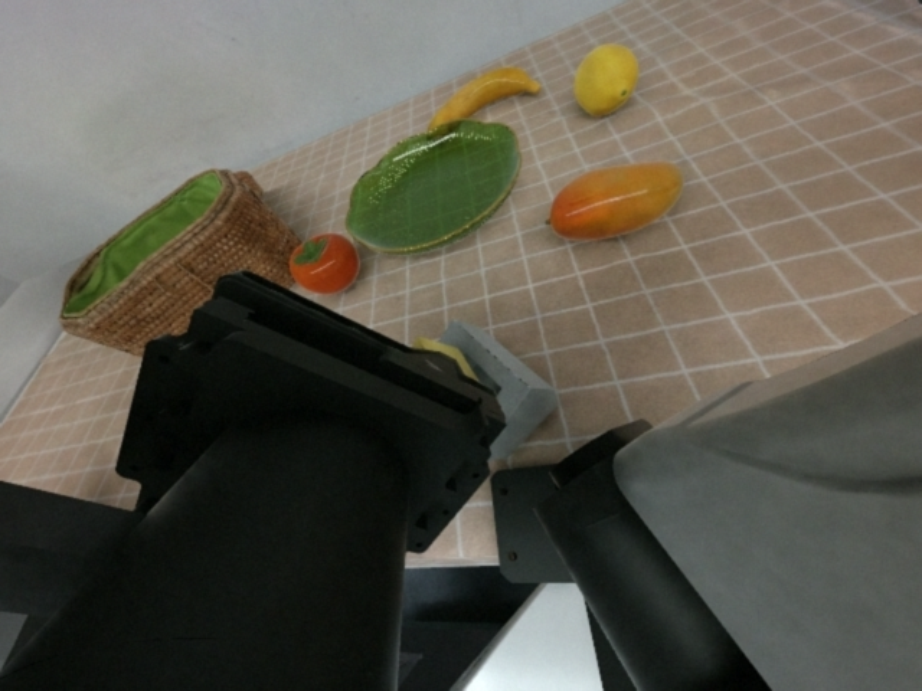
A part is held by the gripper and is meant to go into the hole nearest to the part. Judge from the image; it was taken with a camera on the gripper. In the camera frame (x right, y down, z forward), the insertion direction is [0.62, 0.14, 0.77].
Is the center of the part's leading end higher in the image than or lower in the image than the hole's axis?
Higher

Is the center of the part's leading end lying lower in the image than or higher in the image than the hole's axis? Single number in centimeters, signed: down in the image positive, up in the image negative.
-0.55

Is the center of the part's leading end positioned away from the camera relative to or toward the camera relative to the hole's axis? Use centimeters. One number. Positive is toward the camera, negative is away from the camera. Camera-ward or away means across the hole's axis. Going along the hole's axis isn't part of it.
-0.25

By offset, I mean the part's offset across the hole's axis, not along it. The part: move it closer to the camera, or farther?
Closer

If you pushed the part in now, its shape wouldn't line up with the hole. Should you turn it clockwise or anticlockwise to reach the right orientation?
Turn it anticlockwise.

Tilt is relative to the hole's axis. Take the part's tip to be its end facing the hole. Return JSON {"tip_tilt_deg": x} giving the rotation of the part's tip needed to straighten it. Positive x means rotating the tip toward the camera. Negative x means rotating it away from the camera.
{"tip_tilt_deg": -11}

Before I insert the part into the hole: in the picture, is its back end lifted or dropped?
Lifted

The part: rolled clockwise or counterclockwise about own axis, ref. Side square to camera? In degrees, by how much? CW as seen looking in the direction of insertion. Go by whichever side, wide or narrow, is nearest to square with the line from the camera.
Clockwise, 31 degrees

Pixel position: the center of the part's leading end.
(453, 383)

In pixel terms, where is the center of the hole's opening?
(468, 391)

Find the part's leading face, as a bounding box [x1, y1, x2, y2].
[431, 348, 480, 421]

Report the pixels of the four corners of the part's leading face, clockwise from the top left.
(458, 348), (480, 380), (449, 421), (431, 385)

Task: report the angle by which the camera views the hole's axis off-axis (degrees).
37 degrees

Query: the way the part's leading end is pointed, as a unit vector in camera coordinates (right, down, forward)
[0.74, 0.29, 0.61]

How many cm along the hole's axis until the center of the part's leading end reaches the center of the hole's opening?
1.32 cm

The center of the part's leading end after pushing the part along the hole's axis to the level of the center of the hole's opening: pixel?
(465, 383)
